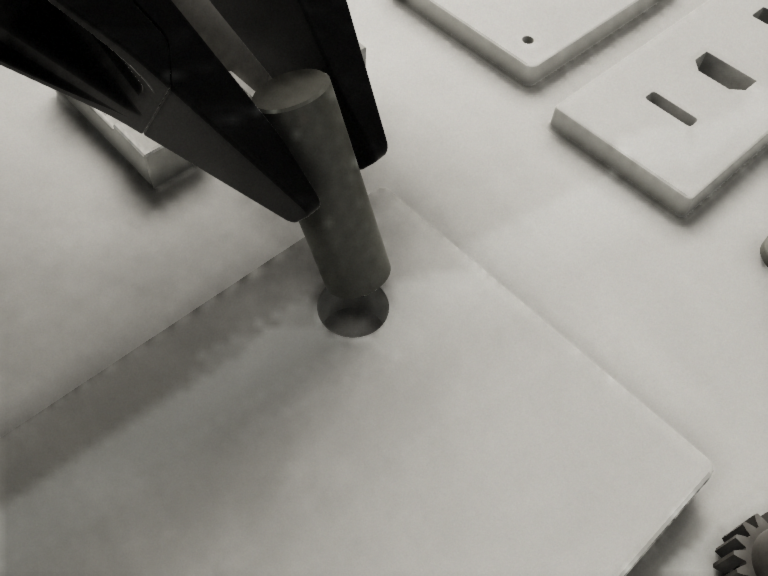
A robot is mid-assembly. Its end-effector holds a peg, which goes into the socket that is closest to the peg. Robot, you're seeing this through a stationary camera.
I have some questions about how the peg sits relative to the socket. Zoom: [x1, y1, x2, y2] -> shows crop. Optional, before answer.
[220, 70, 600, 450]
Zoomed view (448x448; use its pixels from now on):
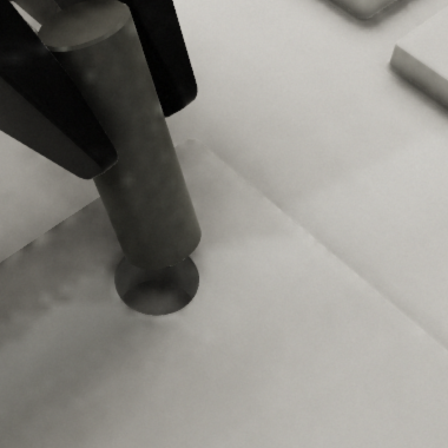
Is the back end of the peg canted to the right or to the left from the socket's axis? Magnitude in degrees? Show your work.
Bottom at x=162, y=242
30 mm back along its center line: x=117, y=120
If it were straight, that would be at x=164, y=142
The difference has a component of 47.9 px to the left
At about 5.73 px/mm, that's 47.9 / 5.73 = 8.4 mm
Its back end leans asin(8.4 / 30) = 16° that way, so its bottom points to the right
So: 16° left
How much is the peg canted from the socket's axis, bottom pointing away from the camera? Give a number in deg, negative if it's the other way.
-14
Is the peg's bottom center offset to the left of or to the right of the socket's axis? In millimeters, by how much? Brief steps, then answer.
Bottom at x=162, y=242, socket at x=156, y=278
Gap along the axis ≈ 4.3 mm
Pushed straight in, it lands at x=162, y=255
Its miss has a component of 5.5 px to the right
Scale that way ≈ 4.95 px/mm
Offset = 5.5 / 4.95 = 1.1 mm
So: 1.1 mm right
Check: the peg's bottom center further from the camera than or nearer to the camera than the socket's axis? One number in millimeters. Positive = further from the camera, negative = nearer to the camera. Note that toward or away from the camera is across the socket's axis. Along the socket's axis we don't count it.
5.7
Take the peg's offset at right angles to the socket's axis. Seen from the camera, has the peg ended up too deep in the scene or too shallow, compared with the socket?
Too deep
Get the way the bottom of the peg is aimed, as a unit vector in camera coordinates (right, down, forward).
[0.24, 0.72, 0.65]
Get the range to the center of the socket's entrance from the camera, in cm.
17.6 cm
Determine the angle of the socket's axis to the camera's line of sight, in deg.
33
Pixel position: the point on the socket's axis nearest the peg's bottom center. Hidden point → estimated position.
x=157, y=266
